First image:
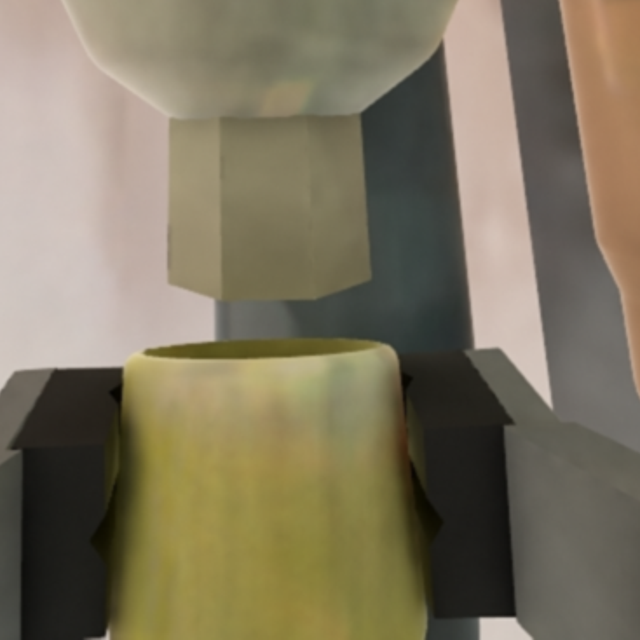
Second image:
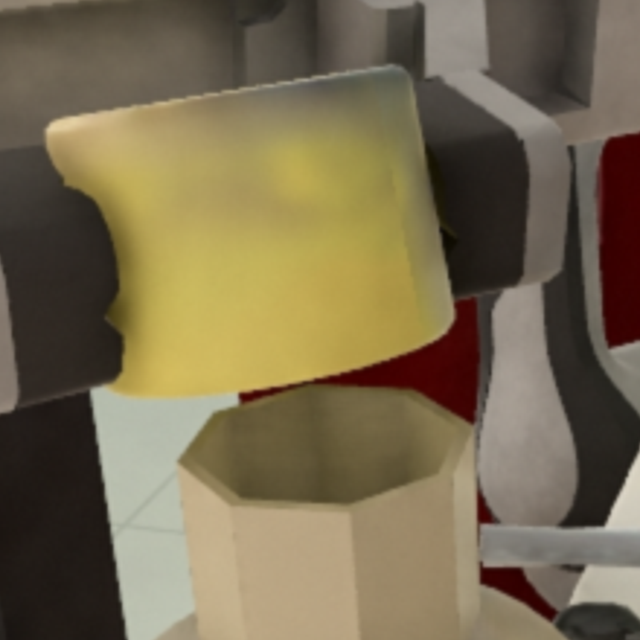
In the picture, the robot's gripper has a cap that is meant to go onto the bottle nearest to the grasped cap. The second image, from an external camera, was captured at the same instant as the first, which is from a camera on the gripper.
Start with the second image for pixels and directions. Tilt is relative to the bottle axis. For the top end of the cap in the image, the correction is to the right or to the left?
right
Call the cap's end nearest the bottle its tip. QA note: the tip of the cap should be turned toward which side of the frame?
Left
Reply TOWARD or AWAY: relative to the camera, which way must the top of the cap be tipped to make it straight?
TOWARD
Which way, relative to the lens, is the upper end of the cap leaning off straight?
Away from the lens
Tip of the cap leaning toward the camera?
Yes
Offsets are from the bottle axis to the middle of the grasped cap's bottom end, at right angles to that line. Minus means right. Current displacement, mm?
3.7 mm
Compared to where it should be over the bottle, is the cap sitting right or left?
left
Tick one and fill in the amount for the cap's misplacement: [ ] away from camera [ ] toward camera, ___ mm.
Away from camera, 4.2 mm
